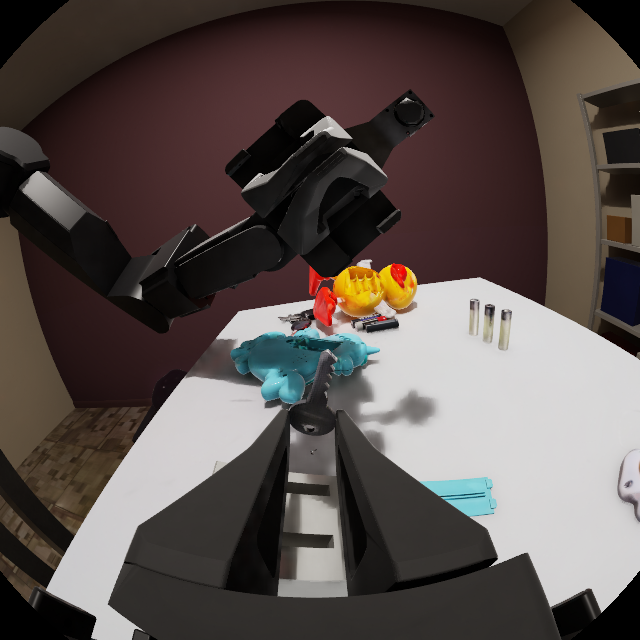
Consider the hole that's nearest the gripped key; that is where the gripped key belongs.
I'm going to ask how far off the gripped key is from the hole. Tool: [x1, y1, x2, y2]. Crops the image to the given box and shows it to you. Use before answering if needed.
[180, 300, 450, 570]
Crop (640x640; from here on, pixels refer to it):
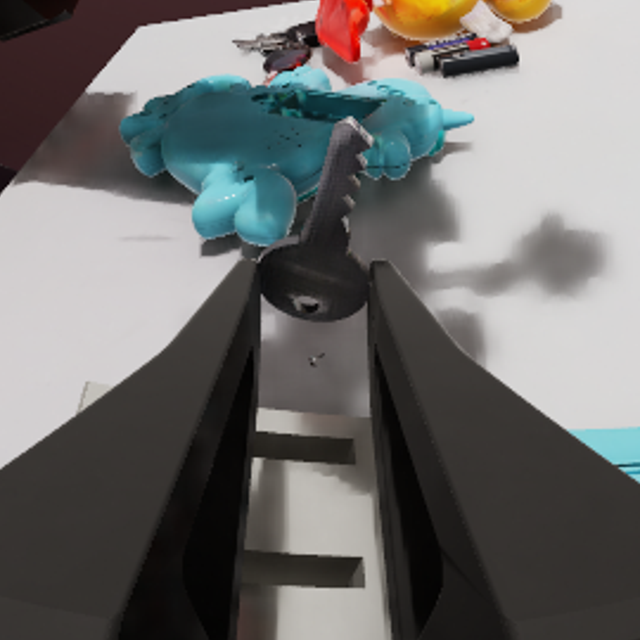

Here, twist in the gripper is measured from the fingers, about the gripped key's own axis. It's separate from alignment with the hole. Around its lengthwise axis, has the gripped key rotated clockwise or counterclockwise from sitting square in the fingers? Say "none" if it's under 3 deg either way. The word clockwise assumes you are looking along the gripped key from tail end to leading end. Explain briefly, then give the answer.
Across its leading end, its midline runs from (274, 308) to (332, 322)
Square in the fingers, that would run from (273, 311) to (332, 318)
So it's rolled about 9° clockwise
Answer: clockwise

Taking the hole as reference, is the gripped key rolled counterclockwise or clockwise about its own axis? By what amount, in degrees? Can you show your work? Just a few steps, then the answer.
Across its leading end, its midline runs from (274, 308) to (332, 322)
Matched to the hole, that would run from (273, 311) to (332, 318)
So it's rolled about 9° clockwise
Answer: clockwise, 9 deg

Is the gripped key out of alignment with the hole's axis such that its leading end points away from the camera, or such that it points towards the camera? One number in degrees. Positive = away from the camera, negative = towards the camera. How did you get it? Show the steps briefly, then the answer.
If it were straight, the gripped key would be seen about 46° from end-on
It's seen about 40° from end-on
Its tail end leans 46 - 40 = 6° towards the camera, so its leading end points away from the camera
Answer: 6

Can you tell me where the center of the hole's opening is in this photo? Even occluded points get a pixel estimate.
(298, 447)

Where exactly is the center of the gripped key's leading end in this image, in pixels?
(303, 315)

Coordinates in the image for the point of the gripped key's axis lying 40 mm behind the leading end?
(350, 134)

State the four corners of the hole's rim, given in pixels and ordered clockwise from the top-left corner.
(241, 428), (354, 438), (356, 465), (239, 455)

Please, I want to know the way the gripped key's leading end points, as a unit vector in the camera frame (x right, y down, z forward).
[-0.19, 0.87, 0.45]

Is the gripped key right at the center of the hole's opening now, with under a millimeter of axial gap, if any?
no

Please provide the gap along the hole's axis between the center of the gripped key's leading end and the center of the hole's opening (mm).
40.0 mm

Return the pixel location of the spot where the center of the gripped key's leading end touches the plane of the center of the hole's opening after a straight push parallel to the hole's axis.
(275, 440)

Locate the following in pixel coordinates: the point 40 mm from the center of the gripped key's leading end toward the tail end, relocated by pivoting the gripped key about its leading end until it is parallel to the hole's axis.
(345, 118)

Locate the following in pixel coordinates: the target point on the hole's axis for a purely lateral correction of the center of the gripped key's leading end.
(331, 324)
